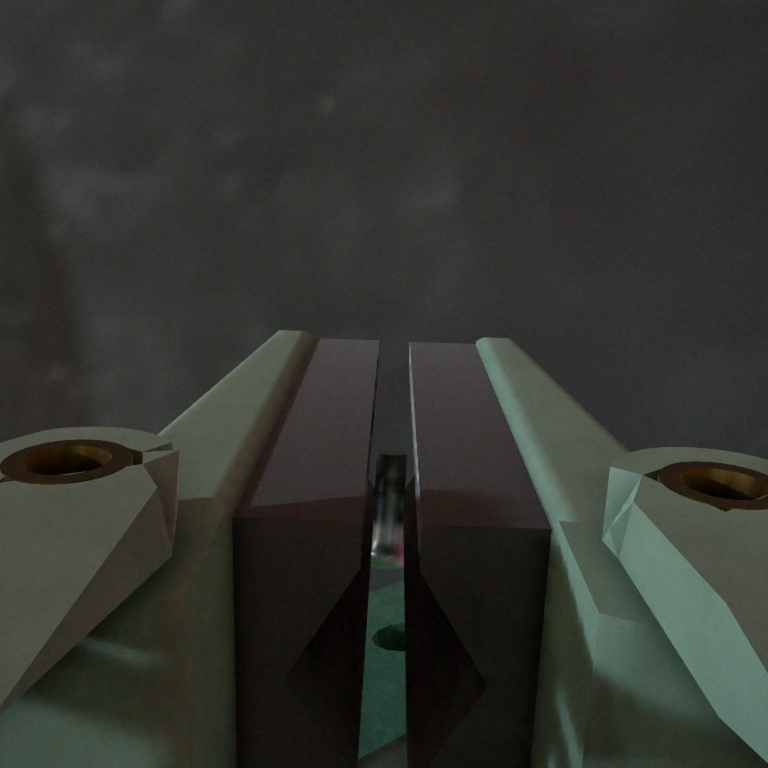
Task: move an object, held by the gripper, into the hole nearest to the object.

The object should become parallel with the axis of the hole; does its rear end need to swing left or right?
Left
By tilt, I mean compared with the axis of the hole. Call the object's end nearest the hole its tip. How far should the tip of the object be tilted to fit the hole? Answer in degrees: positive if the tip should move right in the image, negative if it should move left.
+7°
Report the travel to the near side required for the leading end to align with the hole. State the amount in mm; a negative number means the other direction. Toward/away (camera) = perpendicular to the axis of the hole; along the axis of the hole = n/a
-1.5
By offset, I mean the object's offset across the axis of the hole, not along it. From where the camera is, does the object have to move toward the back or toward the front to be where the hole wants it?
back
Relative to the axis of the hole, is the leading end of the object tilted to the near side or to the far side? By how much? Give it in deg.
Near side, 1°
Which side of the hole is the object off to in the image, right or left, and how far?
Left, 1.7 mm
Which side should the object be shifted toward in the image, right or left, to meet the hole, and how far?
Right, 1.7 mm
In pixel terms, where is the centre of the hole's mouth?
(405, 636)
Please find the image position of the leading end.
(385, 564)
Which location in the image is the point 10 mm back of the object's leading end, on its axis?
(390, 481)
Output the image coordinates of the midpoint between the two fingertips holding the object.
(391, 434)
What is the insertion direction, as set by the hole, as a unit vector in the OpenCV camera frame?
[0.08, 0.99, 0.12]
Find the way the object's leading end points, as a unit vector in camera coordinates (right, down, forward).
[-0.05, 0.99, 0.09]
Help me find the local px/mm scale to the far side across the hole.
3.4
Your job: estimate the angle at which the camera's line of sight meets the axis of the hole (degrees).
66°
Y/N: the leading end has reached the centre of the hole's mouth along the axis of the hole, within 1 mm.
No
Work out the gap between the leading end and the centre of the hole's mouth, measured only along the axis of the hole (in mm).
9.8 mm
